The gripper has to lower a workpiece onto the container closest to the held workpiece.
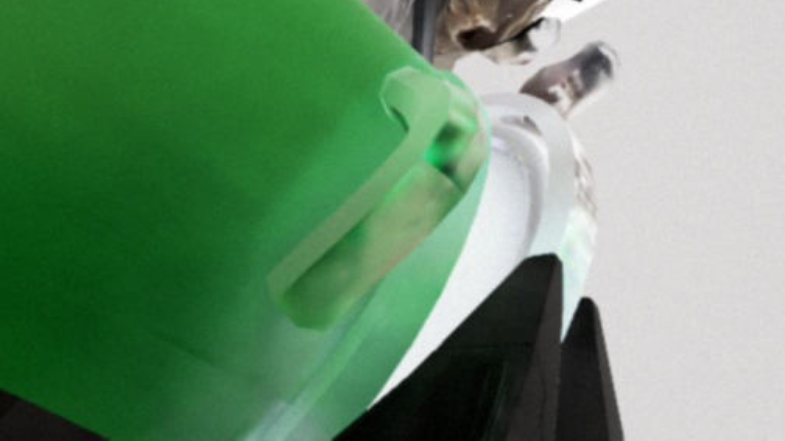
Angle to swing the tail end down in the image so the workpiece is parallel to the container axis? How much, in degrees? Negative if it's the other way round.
-5.9

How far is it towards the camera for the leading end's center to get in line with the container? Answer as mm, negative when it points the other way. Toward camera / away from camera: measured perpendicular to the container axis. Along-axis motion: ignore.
-1.3

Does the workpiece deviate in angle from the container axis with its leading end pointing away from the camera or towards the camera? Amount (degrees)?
towards, 1.5°

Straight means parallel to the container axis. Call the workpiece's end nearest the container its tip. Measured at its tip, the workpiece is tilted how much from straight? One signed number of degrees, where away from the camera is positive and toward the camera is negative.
-1.5°

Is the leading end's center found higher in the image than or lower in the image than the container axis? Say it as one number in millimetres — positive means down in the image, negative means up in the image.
-11.6

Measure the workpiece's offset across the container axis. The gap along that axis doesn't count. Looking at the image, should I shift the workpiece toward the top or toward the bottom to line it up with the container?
Shift it toward the bottom of the image.
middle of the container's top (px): (309, 258)
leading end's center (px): (353, 254)
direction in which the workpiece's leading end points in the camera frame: [-0.57, -0.70, -0.44]
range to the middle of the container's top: 20.6 cm
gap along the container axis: 14.3 mm
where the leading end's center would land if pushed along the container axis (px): (328, 236)
